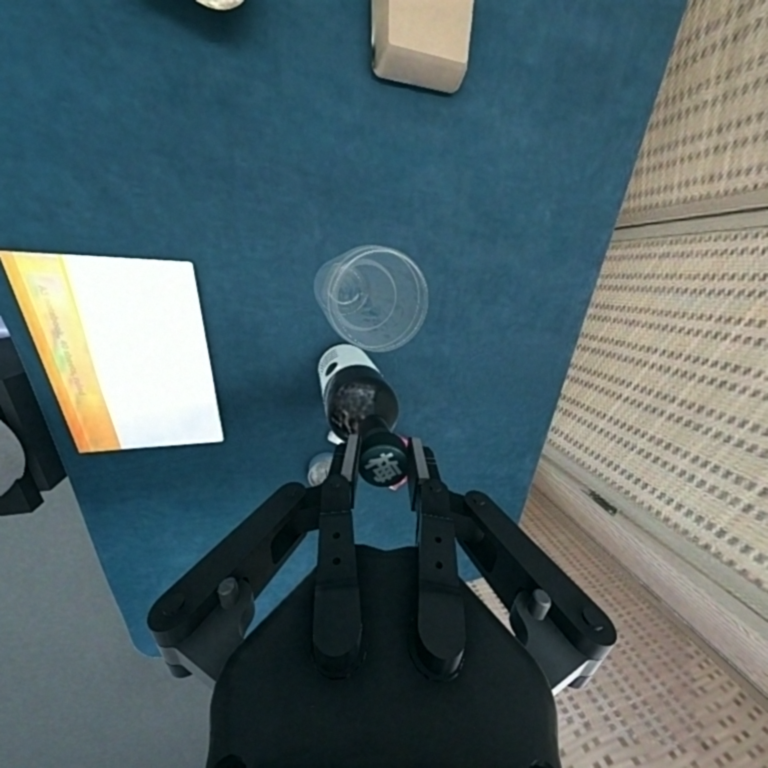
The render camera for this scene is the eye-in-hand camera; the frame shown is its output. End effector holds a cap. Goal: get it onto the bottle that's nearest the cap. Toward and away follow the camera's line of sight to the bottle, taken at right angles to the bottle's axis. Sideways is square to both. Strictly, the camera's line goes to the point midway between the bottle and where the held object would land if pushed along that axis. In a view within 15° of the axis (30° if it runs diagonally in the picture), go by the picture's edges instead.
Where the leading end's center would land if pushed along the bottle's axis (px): (373, 429)
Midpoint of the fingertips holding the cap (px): (383, 454)
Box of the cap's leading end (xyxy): [359, 431, 407, 471]

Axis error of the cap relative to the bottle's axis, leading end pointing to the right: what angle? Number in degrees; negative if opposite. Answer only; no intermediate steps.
14
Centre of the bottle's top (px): (377, 441)
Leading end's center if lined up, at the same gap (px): (388, 465)

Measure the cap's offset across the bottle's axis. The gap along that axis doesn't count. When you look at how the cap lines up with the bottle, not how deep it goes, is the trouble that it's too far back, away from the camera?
No

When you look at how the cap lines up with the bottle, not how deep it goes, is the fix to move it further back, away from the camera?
Yes
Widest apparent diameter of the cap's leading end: 48 px
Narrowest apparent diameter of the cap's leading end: 40 px
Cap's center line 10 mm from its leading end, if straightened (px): (388, 462)
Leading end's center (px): (383, 452)

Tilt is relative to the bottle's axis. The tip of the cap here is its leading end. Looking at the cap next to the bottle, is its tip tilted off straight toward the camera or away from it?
Its tip is tilted off away from the camera.
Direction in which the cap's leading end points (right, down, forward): [-0.01, -0.36, 0.93]
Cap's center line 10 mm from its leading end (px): (383, 462)
